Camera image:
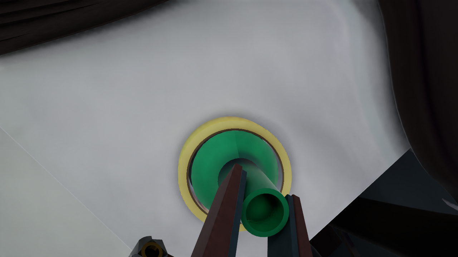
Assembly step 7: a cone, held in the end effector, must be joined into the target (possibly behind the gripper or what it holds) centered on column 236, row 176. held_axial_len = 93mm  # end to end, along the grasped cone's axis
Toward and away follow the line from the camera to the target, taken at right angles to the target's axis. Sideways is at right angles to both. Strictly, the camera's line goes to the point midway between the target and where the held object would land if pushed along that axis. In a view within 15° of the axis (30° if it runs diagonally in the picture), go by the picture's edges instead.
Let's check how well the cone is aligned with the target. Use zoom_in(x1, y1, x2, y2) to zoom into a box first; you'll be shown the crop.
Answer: zoom_in(130, 47, 340, 257)
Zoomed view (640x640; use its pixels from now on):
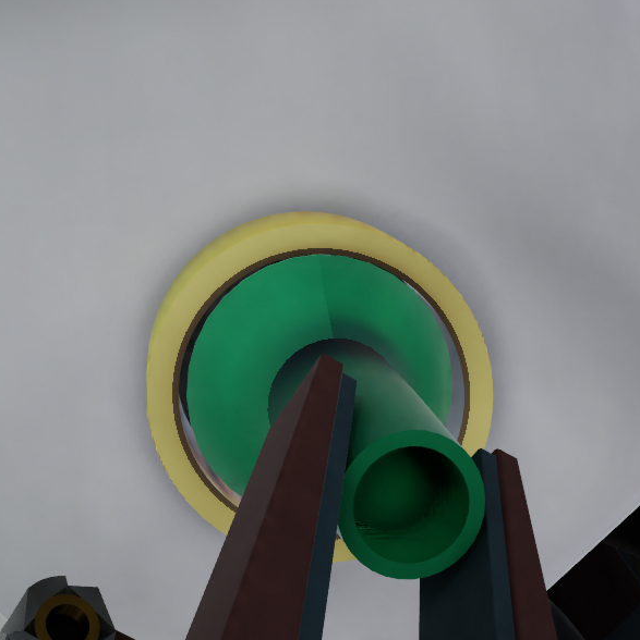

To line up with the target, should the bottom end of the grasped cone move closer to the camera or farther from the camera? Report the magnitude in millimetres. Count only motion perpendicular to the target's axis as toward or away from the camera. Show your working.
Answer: Leading end at (320, 386), target at (325, 395)
Gap along the axis ≈ 5.7 mm
Pushed straight in, it lands at (317, 380)
Its miss has a component of 16.4 px closer to the camera
Scale that way ≈ 3.6 px/mm
Offset = 16.4 / 3.6 = 4.6 mm
Answer: 4.6 mm farther

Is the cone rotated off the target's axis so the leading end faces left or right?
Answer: Left

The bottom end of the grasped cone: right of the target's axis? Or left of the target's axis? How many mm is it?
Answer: 0.1 mm left

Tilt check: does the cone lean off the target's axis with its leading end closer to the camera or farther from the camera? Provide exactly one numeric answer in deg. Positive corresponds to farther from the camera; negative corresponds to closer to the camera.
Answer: +2

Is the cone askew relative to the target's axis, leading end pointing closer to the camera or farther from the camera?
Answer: Farther

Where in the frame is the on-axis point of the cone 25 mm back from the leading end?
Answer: (335, 408)

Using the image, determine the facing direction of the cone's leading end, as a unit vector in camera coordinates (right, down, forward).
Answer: [-0.12, -0.04, 0.99]

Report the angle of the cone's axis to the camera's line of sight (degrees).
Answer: 15

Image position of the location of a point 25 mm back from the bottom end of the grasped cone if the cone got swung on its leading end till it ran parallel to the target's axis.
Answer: (335, 413)
